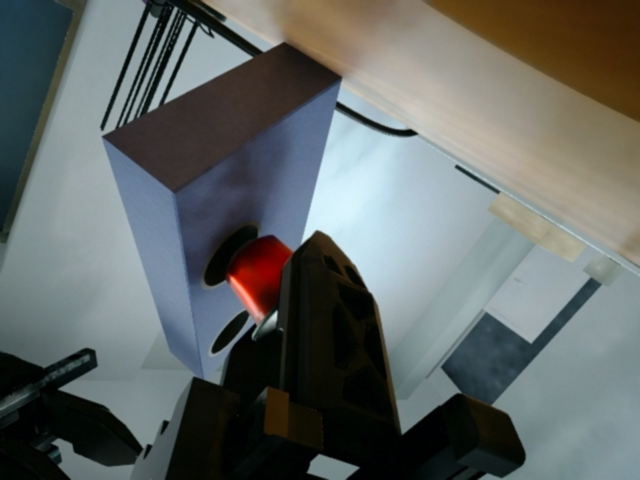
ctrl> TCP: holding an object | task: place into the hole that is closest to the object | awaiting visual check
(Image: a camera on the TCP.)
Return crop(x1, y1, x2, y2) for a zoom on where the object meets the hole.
crop(170, 180, 330, 340)
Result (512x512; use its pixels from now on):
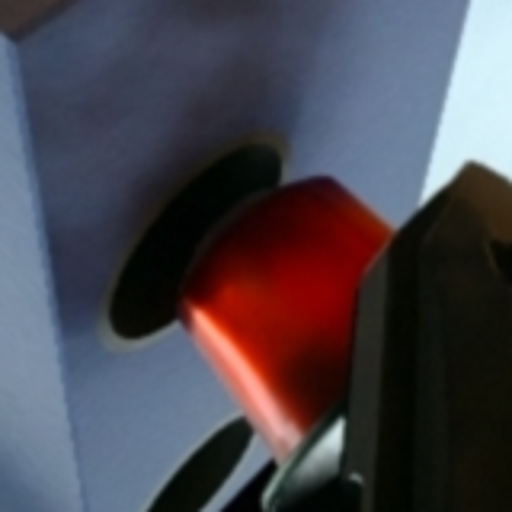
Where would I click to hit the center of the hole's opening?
(199, 242)
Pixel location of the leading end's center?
(233, 225)
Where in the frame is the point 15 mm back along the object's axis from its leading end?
(321, 318)
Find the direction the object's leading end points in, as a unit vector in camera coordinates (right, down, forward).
[-0.69, -0.69, 0.20]
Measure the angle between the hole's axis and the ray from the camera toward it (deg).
68°
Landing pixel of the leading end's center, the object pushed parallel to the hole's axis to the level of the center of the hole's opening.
(222, 216)
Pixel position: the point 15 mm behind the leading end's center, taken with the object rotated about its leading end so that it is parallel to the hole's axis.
(333, 303)
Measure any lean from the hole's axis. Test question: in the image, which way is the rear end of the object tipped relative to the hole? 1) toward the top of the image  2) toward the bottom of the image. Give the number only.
2
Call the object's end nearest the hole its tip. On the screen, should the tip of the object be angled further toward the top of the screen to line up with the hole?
No
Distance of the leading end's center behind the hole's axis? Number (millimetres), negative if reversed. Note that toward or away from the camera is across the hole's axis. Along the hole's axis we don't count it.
0.2
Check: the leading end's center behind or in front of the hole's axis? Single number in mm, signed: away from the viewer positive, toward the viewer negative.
0.2
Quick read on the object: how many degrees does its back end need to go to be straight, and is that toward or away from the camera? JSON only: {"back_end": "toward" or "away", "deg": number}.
{"back_end": "toward", "deg": 3}
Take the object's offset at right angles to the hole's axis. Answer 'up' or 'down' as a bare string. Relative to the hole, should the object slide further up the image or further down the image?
down
